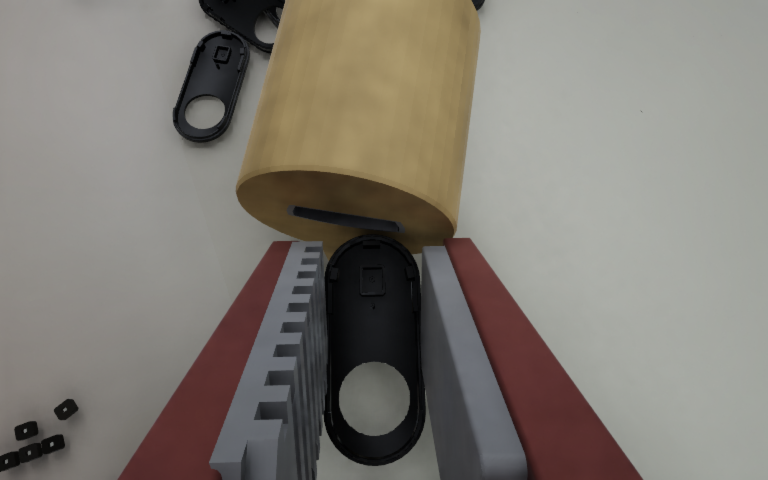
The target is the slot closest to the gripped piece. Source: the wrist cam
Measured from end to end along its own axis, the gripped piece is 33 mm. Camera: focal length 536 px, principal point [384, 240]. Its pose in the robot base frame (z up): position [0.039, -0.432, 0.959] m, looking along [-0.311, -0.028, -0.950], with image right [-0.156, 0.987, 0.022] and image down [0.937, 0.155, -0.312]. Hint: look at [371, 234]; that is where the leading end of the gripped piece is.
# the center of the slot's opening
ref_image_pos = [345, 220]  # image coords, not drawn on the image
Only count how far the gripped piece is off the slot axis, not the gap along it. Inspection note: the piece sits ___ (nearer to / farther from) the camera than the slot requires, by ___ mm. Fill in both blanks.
Farther from, 3 mm
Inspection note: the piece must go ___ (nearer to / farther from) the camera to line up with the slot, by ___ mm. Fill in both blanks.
Nearer to, 3 mm
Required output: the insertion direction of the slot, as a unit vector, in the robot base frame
[-1.00, 0.00, 0.00]
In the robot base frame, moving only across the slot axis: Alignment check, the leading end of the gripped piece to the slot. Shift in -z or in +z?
+z
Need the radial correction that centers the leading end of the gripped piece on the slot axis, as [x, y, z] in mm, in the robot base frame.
[0.0, -3.8, 3.8]
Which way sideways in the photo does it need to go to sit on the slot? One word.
left
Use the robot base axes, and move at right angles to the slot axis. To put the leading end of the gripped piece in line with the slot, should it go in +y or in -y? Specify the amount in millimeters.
-y, 4 mm
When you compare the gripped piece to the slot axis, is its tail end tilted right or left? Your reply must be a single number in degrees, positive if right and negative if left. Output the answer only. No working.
11
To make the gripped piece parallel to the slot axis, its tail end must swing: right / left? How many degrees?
Left, 11°
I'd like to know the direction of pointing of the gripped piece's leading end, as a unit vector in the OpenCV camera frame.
[-0.02, -0.97, 0.26]
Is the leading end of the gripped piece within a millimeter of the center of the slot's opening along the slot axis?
Yes
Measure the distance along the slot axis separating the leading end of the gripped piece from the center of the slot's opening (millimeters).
0 mm
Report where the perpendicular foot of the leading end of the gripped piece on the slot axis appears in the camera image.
[345, 221]
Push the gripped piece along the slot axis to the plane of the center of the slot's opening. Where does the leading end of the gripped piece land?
[371, 232]
